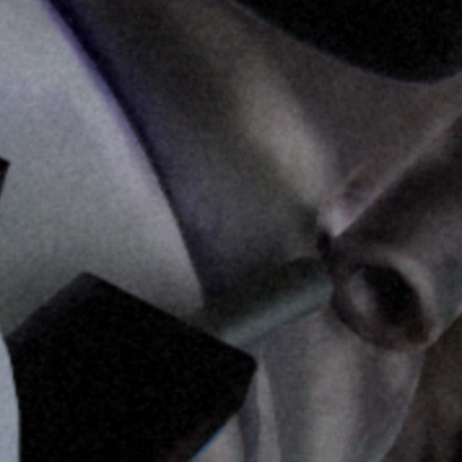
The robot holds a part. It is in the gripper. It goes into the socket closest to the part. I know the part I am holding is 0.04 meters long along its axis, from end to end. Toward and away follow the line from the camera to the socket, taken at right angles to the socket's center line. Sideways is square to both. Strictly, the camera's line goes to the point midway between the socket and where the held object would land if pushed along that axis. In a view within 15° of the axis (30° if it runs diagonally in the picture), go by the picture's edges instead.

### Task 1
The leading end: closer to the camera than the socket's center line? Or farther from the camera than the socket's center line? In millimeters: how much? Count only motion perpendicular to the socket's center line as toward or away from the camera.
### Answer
Farther, 1.8 mm
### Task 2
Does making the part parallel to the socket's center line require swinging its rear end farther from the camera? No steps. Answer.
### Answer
Yes
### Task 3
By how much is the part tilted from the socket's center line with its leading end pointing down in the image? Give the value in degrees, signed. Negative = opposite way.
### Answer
11
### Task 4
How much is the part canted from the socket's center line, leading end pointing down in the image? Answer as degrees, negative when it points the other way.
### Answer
11
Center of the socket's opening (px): (377, 297)
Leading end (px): (313, 281)
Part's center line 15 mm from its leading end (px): (226, 326)
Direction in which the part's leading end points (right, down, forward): [0.57, -0.37, 0.74]
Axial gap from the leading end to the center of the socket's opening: 3.1 mm
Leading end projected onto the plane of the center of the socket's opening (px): (329, 265)
